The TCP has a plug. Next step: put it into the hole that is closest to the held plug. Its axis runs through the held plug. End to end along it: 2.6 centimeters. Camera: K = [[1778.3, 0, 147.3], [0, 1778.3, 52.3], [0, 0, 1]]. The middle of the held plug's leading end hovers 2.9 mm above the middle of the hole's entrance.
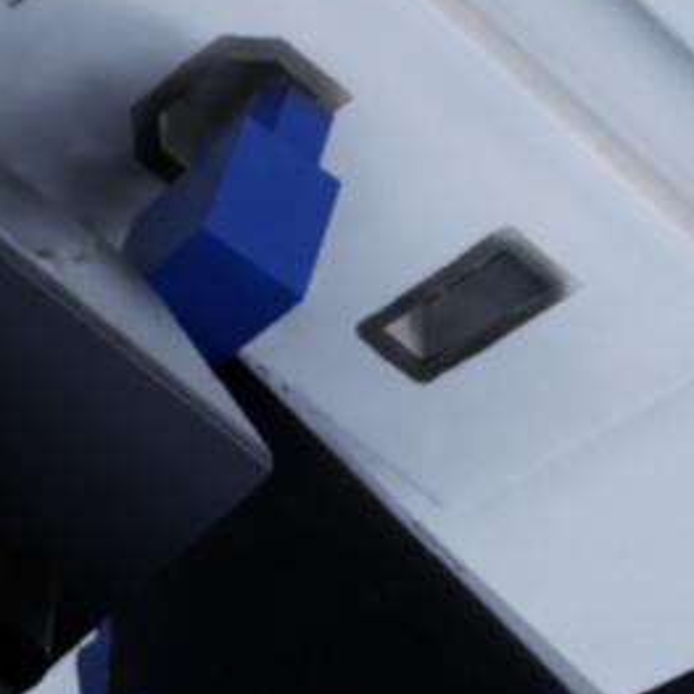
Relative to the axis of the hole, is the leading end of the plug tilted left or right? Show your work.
Leading end at (259, 136)
20 mm back along its center line: (211, 267)
If it were straight, that would be at (240, 258)
The difference has a component of 27.9 px left
At about 10.22 px/mm, that's 27.9 / 10.22 = 2.7 mm
Its back end leans asin(2.7 / 20) = 8° that way, so its leading end points right
Answer: Right

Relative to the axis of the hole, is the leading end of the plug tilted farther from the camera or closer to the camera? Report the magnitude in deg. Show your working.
Leading end at (259, 136)
20 mm back along its center line: (211, 267)
If it were straight, that would be at (240, 258)
The difference has a component of 15.7 px farther from the camera
At about 7.69 px/mm, that's 15.7 / 7.69 = 2.0 mm
Its back end leans asin(2.0 / 20) = 6° that way, so its leading end points closer to the camera
Answer: 6° closer

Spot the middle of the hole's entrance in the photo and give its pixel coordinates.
(226, 115)

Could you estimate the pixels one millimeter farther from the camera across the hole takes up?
7.4

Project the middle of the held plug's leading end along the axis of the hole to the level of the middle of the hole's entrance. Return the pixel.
(261, 120)
